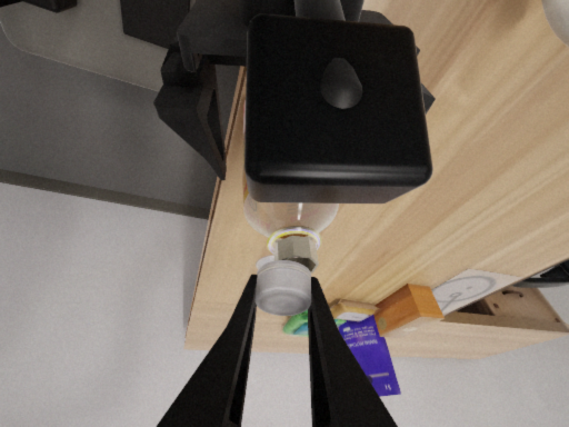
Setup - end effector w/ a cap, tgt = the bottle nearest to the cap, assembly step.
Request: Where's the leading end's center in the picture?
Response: (284,276)
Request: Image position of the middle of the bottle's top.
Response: (296,267)
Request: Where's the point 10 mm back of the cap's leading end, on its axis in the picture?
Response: (283,293)
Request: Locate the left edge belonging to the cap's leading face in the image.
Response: (256,276)
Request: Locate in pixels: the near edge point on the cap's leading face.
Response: (282,260)
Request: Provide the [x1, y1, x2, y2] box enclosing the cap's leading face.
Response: [256, 260, 311, 290]
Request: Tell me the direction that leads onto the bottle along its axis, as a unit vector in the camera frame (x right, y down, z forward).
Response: [-0.05, -0.74, 0.67]
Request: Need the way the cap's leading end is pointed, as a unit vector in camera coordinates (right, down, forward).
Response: [0.03, -0.69, 0.72]
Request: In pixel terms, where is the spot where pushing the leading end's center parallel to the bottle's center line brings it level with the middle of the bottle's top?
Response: (283,271)
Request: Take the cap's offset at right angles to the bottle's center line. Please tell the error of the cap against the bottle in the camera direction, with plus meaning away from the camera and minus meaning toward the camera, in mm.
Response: +4.3 mm
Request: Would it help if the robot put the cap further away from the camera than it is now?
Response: No
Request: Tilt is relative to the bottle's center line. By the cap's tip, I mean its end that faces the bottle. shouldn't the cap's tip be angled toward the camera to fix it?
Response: yes
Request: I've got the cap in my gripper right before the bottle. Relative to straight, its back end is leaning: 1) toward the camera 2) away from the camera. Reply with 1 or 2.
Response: 1
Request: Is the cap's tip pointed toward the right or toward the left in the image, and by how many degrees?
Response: Toward the right, 4°
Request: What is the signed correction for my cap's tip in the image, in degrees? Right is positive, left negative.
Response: -4°
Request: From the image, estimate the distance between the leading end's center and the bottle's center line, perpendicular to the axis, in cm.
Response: 0.83
